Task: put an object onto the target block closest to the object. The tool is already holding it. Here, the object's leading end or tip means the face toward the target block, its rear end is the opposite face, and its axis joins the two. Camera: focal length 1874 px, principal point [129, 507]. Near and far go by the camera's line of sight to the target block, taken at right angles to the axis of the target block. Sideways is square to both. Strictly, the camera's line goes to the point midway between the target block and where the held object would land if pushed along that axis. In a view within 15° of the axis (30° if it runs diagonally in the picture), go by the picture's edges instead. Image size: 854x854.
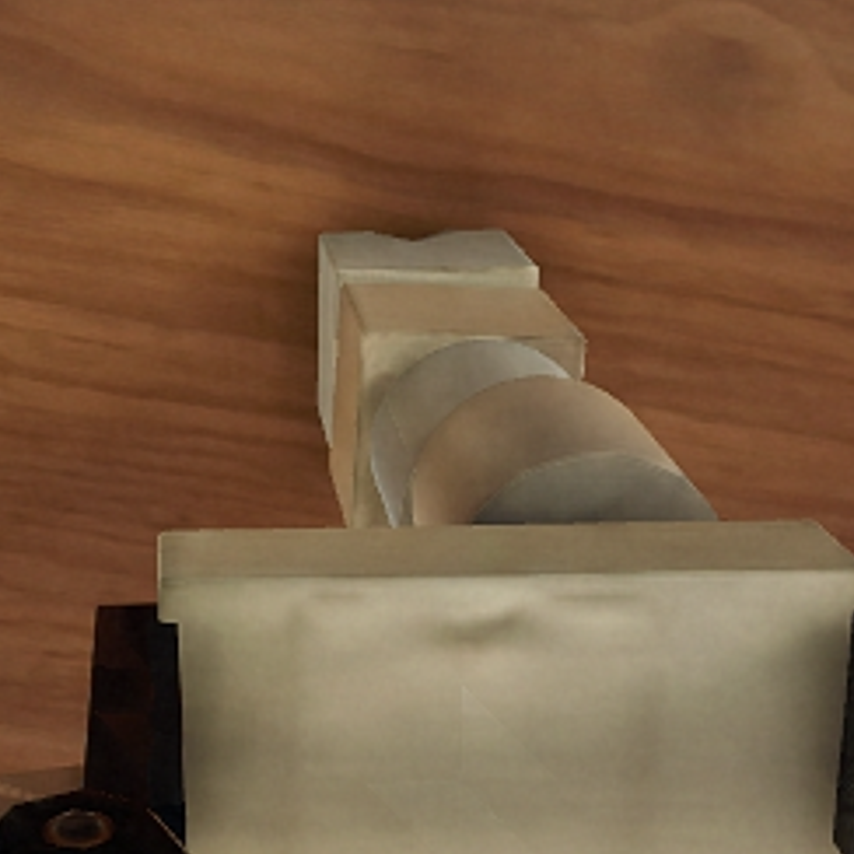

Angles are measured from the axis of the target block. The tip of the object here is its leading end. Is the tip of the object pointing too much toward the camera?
No
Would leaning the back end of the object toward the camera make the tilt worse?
Yes
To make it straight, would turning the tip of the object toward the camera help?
Yes
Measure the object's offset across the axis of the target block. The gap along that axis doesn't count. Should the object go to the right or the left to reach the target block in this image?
The right
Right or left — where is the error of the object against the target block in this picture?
Left
